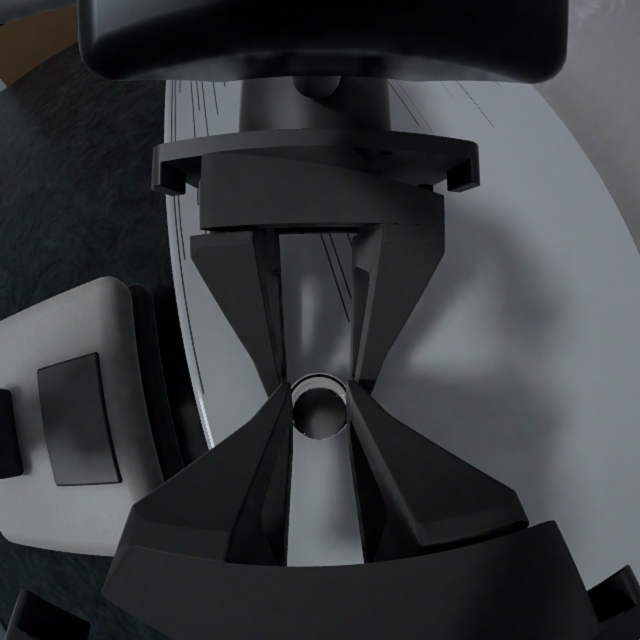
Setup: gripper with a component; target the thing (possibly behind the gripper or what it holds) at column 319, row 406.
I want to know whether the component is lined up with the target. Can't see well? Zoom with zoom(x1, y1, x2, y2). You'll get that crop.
zoom(250, 350, 380, 480)
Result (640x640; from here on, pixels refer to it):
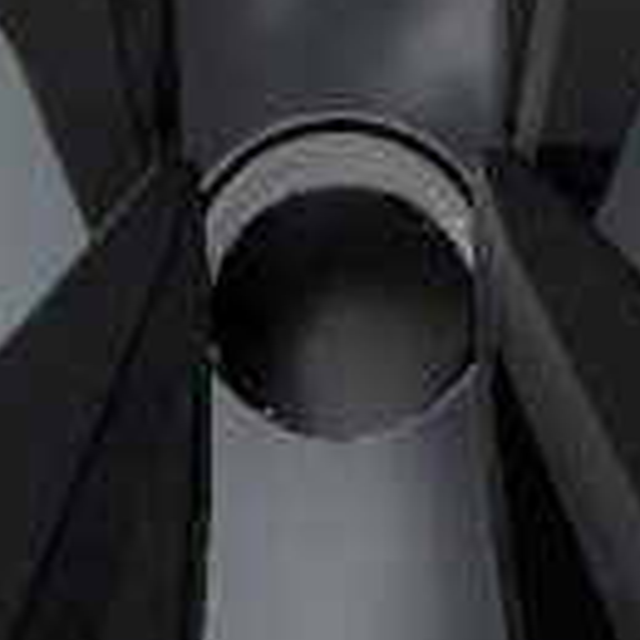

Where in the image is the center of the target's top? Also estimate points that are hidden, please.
[340, 279]

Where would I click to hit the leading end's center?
[342, 315]

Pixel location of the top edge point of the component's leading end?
[343, 189]

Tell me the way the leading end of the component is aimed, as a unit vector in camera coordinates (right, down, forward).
[0.00, 0.43, 0.90]

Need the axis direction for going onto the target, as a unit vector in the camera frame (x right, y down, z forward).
[-0.02, 0.23, 0.97]

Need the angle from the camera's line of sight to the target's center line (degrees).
2°

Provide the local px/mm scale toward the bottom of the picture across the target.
11.7

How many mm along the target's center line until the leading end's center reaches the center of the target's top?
Can't tell exactly when looking along the axis: roughly 5 to 20 mm. A side view would settle it.

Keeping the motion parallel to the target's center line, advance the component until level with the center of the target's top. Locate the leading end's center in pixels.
[340, 306]

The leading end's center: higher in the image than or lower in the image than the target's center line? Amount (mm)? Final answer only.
Lower, 2.3 mm

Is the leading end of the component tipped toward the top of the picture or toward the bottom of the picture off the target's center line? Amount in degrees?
Can't tell exactly from this view: probably between 3° up and 28° down. A closer look or another angle would help.

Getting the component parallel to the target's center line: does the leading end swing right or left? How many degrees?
Hard to tell from this view: somewhere between 5° left and 25° right. A closer look or another angle would help.

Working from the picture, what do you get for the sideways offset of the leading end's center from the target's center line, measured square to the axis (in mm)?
2.3 mm
